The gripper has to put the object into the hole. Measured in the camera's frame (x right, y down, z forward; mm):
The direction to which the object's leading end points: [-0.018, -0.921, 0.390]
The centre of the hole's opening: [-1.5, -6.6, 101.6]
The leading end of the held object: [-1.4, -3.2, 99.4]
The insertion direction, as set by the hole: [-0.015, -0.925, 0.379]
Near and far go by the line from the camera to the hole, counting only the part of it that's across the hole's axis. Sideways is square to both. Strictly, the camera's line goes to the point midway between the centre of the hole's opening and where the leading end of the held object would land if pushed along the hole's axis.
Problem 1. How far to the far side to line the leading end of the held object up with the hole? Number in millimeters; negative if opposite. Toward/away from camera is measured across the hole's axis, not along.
1
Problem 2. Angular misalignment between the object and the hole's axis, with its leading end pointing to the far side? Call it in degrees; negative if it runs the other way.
1
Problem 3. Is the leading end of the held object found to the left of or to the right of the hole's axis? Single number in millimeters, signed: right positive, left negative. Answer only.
0
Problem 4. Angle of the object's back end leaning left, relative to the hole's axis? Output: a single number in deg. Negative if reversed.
0
